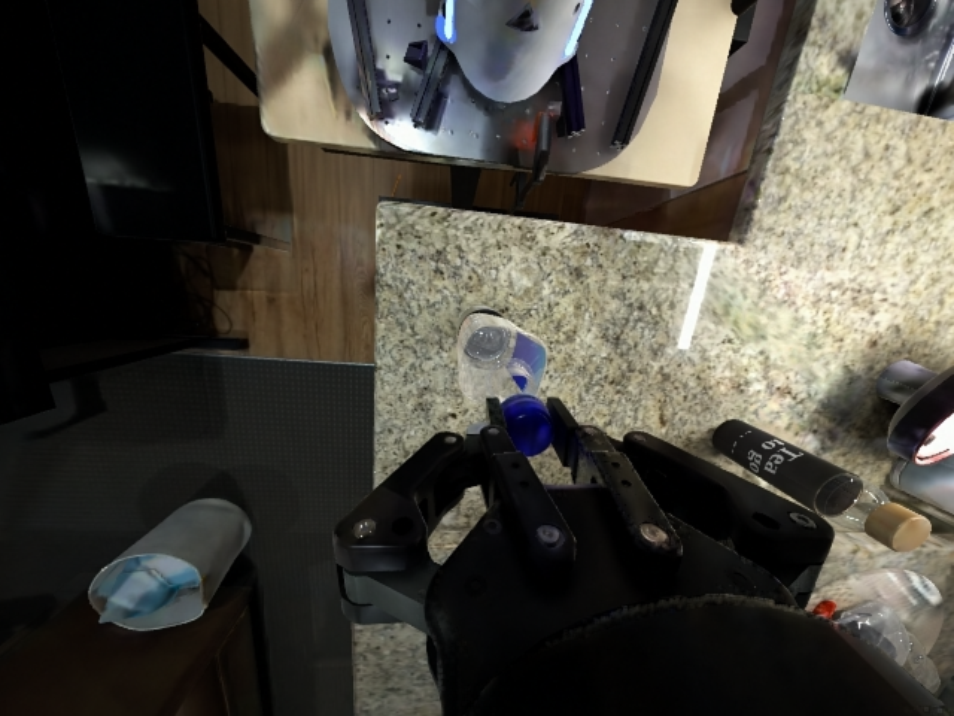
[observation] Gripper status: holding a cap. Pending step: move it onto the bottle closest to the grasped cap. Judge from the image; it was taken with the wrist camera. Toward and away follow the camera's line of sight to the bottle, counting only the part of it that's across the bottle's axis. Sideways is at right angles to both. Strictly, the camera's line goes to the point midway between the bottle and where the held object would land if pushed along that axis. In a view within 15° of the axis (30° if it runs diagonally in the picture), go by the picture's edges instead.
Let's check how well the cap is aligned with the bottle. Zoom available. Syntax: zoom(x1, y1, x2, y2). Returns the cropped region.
zoom(460, 340, 610, 490)
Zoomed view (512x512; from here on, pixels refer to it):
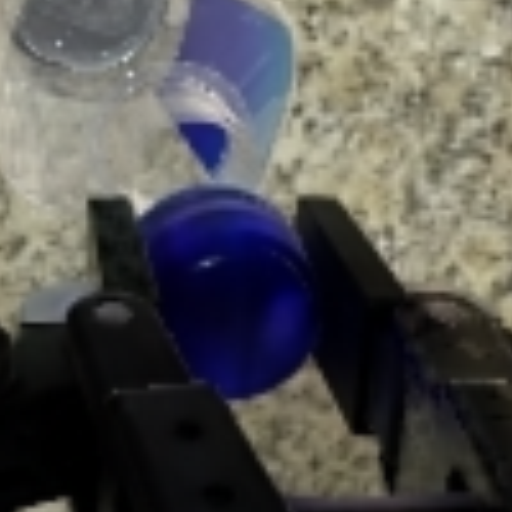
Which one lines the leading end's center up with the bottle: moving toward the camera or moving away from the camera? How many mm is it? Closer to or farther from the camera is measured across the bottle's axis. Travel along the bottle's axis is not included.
12.1 mm toward
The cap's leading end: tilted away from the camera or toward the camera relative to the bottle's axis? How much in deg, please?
2 degrees toward
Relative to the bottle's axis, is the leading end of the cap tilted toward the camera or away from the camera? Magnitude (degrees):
2 degrees toward
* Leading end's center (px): [209, 264]
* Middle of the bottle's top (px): [193, 181]
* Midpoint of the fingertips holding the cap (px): [206, 249]
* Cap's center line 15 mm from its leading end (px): [226, 312]
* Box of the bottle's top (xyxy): [120, 110, 266, 248]
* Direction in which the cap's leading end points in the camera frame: [-0.04, -0.31, 0.95]
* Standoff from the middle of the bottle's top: 5.8 mm
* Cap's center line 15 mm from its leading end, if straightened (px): [231, 306]
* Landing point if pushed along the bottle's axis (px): [201, 249]
